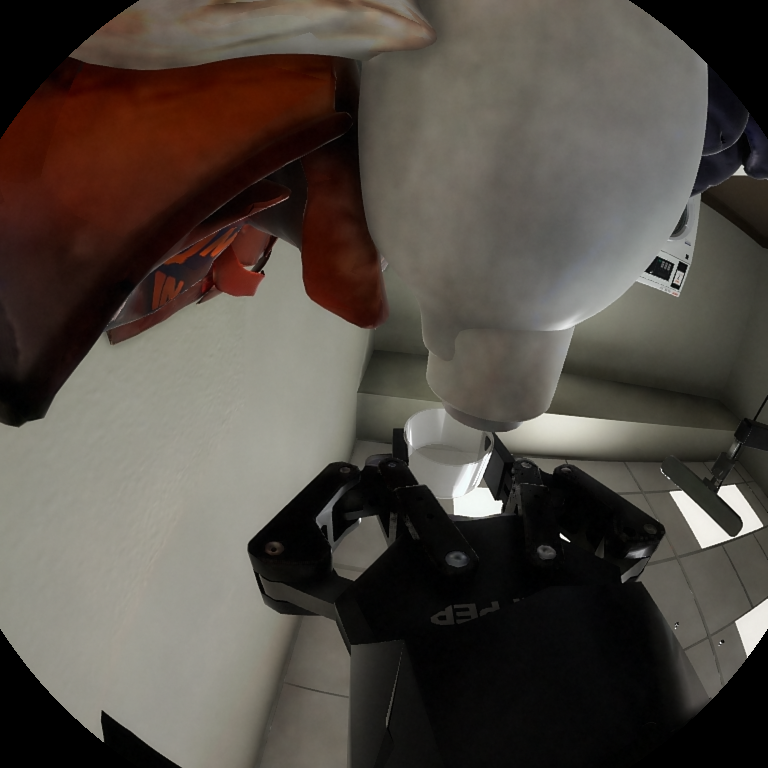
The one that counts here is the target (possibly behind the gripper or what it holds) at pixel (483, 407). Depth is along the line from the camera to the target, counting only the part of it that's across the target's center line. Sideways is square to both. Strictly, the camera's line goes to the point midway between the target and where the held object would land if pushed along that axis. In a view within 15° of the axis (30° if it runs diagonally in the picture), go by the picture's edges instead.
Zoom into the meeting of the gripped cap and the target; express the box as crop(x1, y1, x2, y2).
crop(320, 300, 560, 540)
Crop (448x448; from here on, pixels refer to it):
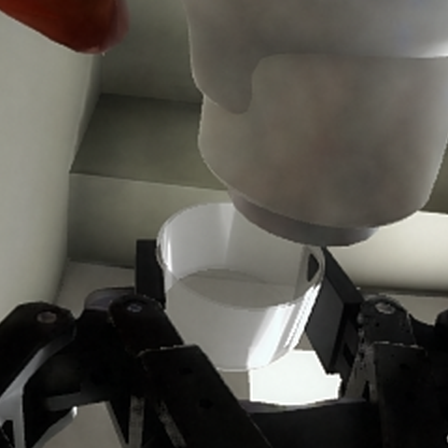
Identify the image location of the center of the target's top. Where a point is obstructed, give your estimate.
(305, 199)
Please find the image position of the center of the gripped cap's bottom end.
(241, 249)
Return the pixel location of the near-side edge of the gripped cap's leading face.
(223, 306)
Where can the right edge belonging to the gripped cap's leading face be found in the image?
(325, 268)
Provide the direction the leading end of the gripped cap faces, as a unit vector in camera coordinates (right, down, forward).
[0.03, -0.86, -0.51]
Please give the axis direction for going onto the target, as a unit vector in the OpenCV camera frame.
[0.07, -0.88, -0.47]
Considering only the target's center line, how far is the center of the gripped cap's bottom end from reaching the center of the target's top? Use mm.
18.3 mm
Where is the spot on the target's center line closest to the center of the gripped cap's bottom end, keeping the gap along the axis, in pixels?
(290, 257)
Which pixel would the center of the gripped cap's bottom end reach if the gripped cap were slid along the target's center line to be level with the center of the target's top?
(254, 191)
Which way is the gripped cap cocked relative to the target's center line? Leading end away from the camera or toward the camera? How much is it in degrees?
toward, 3°
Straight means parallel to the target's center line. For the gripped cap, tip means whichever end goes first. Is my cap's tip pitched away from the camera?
No.
